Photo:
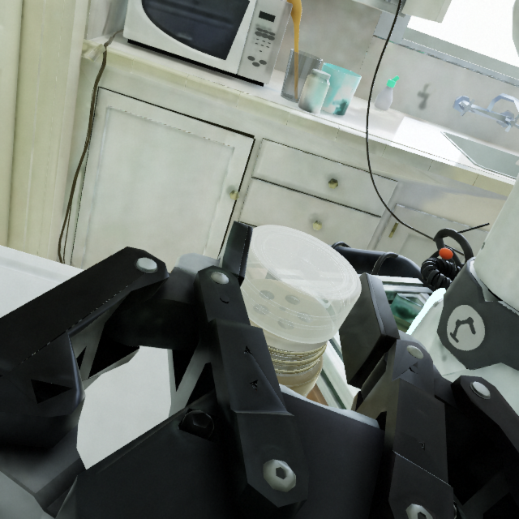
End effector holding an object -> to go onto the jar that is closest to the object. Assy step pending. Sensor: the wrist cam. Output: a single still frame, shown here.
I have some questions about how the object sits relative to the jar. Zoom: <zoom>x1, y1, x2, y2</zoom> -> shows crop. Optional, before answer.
<zoom>190, 200, 420, 430</zoom>
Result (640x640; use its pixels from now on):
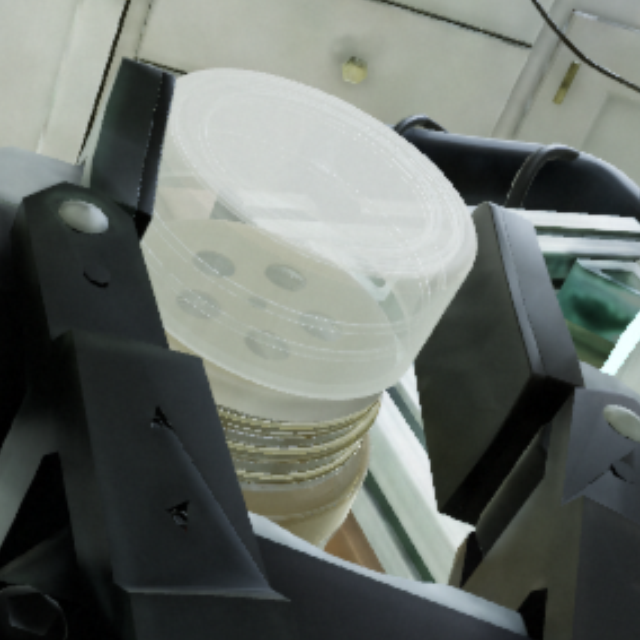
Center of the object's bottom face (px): [261, 276]
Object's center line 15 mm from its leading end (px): [310, 185]
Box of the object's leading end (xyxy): [102, 172, 414, 399]
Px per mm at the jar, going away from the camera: 4.1
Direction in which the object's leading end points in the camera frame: [-0.38, 0.79, 0.48]
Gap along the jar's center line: 4.6 mm
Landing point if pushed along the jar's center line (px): [250, 305]
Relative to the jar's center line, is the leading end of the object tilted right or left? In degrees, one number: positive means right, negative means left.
-6
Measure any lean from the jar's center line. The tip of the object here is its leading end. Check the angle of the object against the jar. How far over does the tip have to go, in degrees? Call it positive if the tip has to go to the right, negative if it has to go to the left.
+6°
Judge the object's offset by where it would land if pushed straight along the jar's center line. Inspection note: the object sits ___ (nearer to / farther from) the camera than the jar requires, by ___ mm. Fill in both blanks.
Nearer to, 1.6 mm
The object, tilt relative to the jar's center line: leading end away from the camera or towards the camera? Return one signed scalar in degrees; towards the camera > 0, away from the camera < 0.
0
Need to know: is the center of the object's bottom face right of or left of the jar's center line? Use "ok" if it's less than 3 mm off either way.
ok
